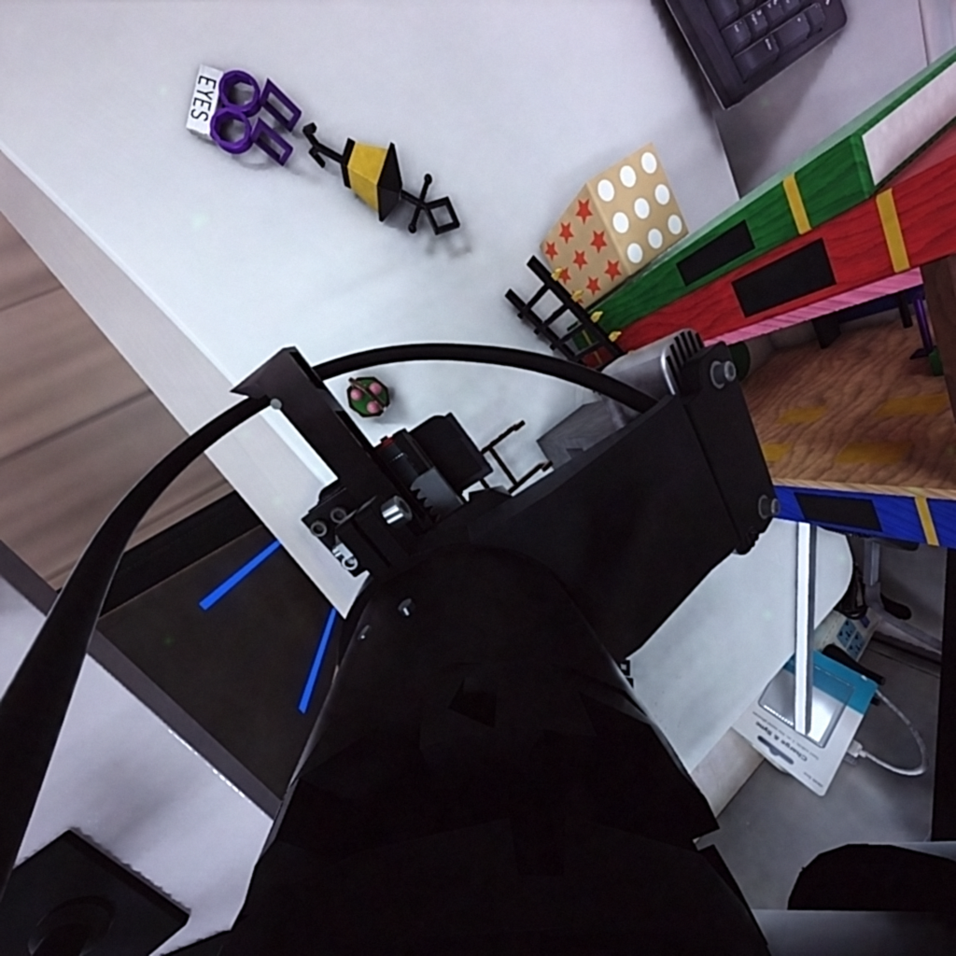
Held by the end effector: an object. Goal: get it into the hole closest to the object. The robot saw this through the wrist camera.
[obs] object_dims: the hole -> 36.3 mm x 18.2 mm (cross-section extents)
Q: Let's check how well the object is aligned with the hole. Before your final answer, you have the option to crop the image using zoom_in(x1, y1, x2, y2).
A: zoom_in(410, 330, 620, 540)
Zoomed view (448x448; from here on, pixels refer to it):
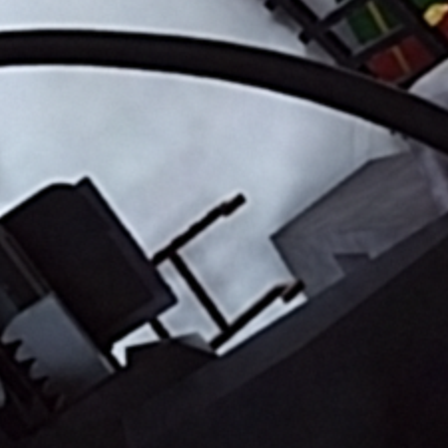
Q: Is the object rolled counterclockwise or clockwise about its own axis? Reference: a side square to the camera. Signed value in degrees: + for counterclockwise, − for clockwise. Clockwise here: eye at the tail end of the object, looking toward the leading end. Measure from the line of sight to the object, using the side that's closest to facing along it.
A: -11
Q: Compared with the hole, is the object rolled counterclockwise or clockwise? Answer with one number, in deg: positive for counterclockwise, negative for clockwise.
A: 5
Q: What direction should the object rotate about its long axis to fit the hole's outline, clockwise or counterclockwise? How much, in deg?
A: 5° clockwise
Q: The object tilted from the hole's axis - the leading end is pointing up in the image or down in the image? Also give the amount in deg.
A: 2° up
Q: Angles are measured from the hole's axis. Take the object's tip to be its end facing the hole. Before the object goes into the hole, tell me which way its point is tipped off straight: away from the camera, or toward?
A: Away
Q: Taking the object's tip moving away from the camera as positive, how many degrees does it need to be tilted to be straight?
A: -4°
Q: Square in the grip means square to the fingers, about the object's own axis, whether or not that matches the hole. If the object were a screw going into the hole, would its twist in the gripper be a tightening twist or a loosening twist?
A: It would be a loosening twist of 5 degrees.
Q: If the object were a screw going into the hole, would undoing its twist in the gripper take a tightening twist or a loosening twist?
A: It would take a tightening twist of 5 degrees.
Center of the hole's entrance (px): (376, 301)
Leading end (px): (262, 243)
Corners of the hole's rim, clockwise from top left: (332, 253), (367, 252), (423, 350), (384, 343)
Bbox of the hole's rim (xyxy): [332, 252, 423, 350]
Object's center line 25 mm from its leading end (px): (202, 293)
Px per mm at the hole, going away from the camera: 1.6
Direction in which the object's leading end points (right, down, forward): [0.75, -0.61, 0.26]
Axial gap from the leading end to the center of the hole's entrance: 19.6 mm
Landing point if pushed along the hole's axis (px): (310, 207)
